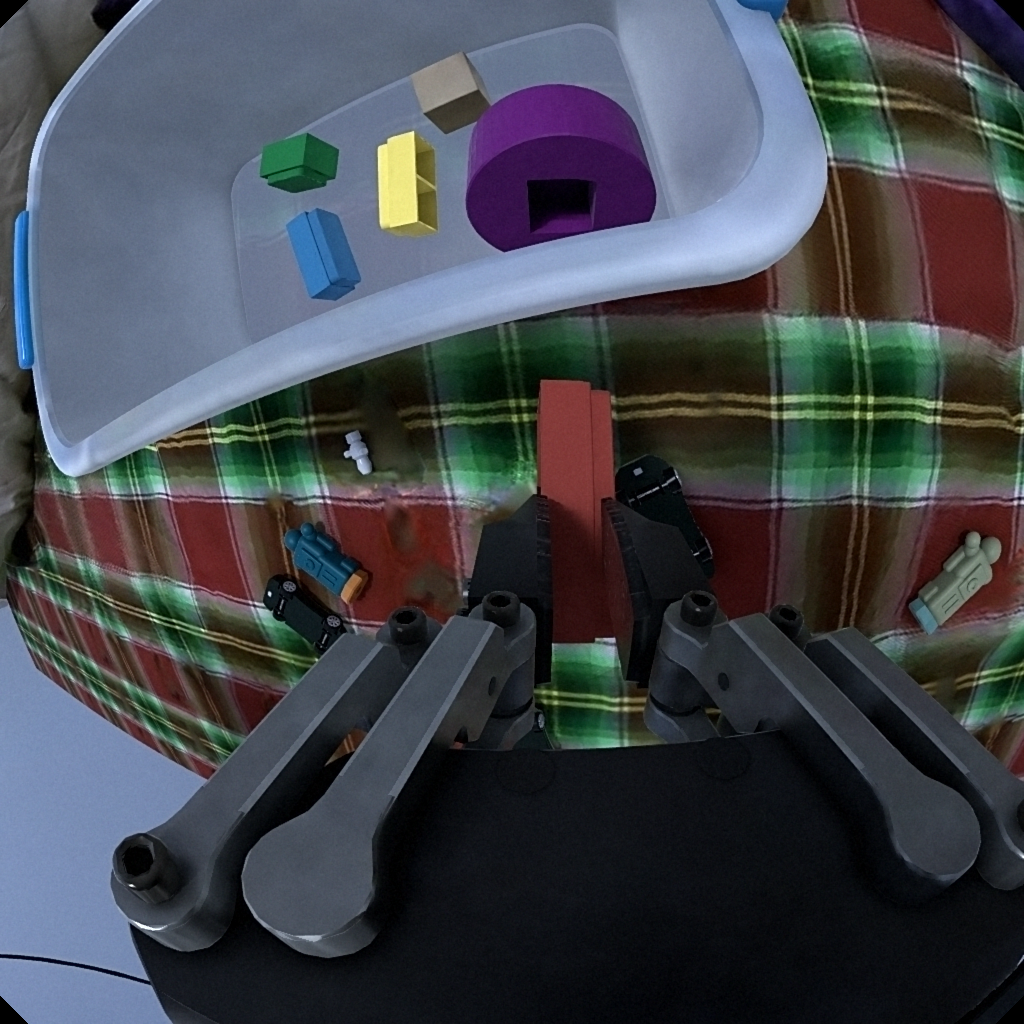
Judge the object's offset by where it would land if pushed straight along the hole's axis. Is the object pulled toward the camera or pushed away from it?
pushed
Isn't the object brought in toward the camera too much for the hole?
No
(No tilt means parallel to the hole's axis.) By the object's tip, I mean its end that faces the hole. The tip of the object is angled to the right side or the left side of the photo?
It is angled to the right side.
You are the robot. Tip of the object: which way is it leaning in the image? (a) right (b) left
a
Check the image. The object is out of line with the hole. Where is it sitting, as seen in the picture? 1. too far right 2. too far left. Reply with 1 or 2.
2
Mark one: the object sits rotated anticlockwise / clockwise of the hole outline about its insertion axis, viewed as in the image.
clockwise
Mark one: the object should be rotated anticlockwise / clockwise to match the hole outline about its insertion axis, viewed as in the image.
anticlockwise
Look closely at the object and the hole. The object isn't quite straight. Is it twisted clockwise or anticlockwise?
clockwise
